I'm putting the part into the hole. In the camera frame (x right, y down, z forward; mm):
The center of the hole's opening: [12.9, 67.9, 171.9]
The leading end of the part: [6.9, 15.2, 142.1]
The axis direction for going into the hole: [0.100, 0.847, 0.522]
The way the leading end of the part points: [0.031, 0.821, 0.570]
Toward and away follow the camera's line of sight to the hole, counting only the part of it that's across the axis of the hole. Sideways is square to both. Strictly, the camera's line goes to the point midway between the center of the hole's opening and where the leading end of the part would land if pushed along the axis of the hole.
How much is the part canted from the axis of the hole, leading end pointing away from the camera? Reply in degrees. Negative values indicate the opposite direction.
3.2
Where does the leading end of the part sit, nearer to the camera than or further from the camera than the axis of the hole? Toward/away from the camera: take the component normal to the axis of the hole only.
further
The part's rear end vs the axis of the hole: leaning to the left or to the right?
right
